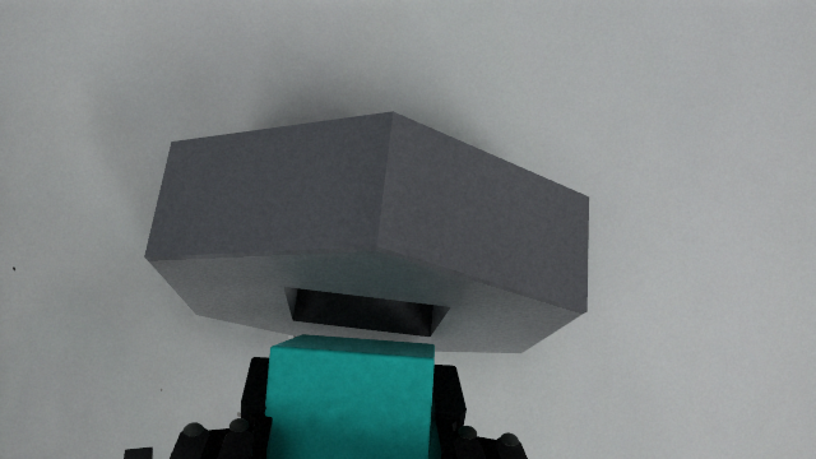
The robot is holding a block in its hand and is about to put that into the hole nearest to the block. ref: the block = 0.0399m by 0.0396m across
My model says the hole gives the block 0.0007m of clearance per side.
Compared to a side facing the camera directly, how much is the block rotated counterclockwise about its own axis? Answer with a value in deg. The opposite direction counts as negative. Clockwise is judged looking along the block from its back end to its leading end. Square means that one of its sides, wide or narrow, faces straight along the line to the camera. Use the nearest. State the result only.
6

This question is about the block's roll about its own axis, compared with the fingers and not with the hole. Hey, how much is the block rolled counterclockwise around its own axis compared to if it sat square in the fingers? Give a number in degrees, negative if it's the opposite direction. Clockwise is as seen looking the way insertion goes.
9

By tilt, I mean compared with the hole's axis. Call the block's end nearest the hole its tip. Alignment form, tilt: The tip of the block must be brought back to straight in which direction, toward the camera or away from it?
The tip must be brought back 15° away from the camera.

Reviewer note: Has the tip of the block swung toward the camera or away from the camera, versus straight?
The tip has swung 15° toward the camera.

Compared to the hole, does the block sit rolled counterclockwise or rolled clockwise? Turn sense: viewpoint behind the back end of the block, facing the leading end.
counterclockwise

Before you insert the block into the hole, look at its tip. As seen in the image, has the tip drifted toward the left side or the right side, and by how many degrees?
The left side, 3 degrees

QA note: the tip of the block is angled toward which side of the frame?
Left
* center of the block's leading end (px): (360, 344)
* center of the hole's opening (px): (364, 314)
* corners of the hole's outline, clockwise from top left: (283, 286), (451, 307), (430, 337), (292, 320)
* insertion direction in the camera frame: [0.10, -0.94, 0.33]
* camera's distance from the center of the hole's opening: 19.4 cm
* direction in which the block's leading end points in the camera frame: [0.07, -0.99, 0.07]
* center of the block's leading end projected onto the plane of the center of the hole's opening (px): (364, 314)
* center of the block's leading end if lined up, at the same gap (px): (360, 344)
